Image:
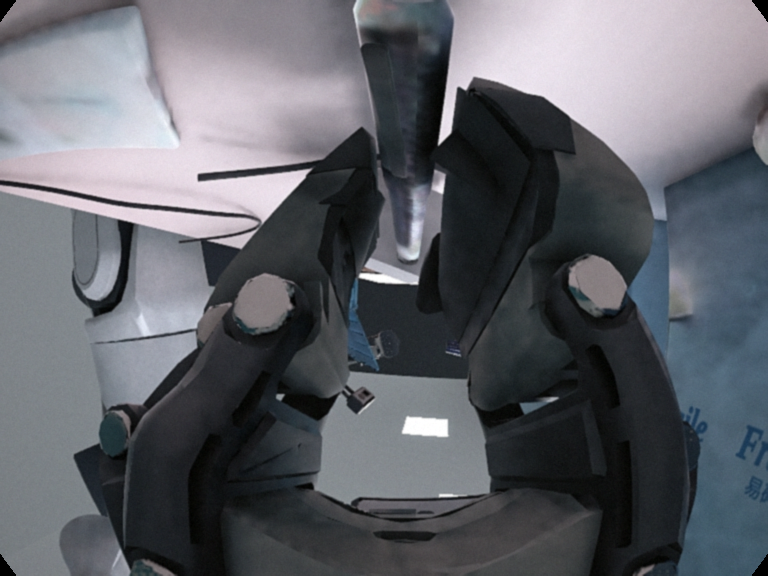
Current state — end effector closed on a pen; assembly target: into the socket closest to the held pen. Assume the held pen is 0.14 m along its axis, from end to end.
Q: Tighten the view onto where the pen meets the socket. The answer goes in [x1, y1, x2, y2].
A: [360, 200, 460, 300]
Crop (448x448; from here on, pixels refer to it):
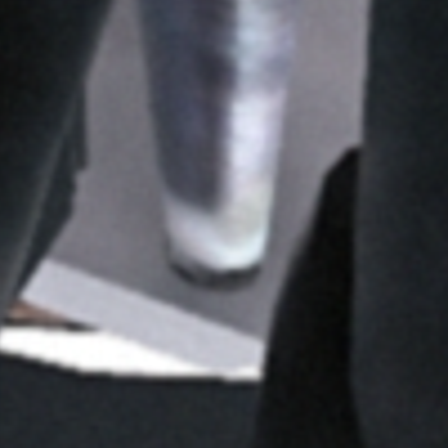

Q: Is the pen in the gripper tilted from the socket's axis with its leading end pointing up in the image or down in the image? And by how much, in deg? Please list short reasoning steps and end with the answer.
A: Leading end at x=215, y=257
50 mm back along its center line: x=213, y=121
If it were straight, that would be at x=343, y=190
The difference has a component of 66.5 px up in the image
At about 12.21 px/mm, that's 66.5 / 12.21 = 5.4 mm
Its rear end leans asin(5.4 / 50) = 6° that way, so its leading end points down in the image
Answer: down, 6°

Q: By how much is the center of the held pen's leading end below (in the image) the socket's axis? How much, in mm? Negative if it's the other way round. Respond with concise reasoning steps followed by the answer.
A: Leading end at x=215, y=257, socket at x=211, y=258
Gap along the axis ≈ 2.2 mm
Pushed straight in, it lands at x=211, y=259
Its miss has a component of 0.7 px down in the image
Scale that way ≈ 8.6 px/mm
Offset = 0.7 / 8.6 = 0.1 mm
Answer: 0.1

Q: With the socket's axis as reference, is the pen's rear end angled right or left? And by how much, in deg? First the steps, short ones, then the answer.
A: Leading end at x=215, y=257
50 mm back along its center line: x=213, y=121
If it were straight, that would be at x=343, y=190
The difference has a component of 125.4 px left
At about 12.06 px/mm, that's 125.4 / 12.06 = 10.4 mm
Its rear end leans asin(10.4 / 50) = 12° that way, so its leading end points right
Answer: left, 12°
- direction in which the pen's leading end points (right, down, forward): [0.08, 0.12, 0.99]
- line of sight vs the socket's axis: 13°
